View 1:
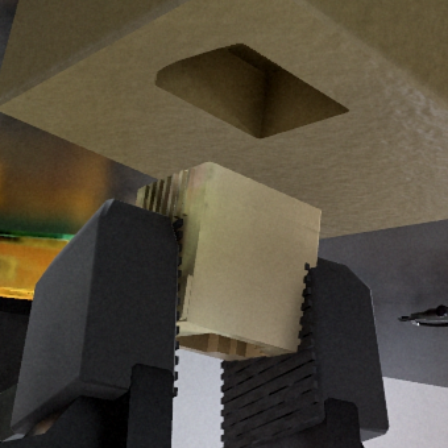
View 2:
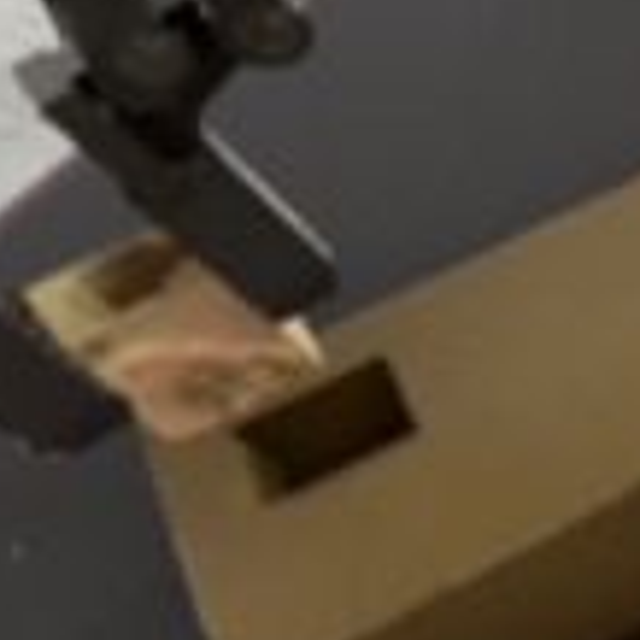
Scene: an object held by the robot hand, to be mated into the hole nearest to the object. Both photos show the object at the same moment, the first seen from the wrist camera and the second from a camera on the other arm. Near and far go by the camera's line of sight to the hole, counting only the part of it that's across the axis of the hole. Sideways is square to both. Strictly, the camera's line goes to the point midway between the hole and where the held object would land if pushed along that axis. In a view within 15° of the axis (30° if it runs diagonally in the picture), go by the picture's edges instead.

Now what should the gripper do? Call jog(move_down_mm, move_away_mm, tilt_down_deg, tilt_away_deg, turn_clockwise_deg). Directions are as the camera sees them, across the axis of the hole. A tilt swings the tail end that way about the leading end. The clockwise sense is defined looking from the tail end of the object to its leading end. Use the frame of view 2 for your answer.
jog(-0.4, 0.2, 0, -2, 3)
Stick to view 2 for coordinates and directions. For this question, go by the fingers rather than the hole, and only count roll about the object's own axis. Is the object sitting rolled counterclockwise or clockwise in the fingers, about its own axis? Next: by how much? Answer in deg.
clockwise, 9°
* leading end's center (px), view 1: (227, 199)
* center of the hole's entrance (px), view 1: (246, 94)
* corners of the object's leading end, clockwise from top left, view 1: (132, 188), (205, 158), (323, 210), (244, 231)
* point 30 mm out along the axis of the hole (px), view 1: (208, 356)
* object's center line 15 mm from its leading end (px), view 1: (209, 335)
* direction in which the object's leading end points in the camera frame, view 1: [0.12, -0.93, 0.34]
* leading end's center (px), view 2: (230, 372)
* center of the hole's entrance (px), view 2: (315, 434)
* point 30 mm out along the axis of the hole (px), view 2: (113, 274)
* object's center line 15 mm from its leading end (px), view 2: (124, 287)
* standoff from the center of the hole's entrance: 0.0129 m
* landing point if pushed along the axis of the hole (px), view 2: (312, 437)
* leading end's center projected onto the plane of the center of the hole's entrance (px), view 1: (242, 94)
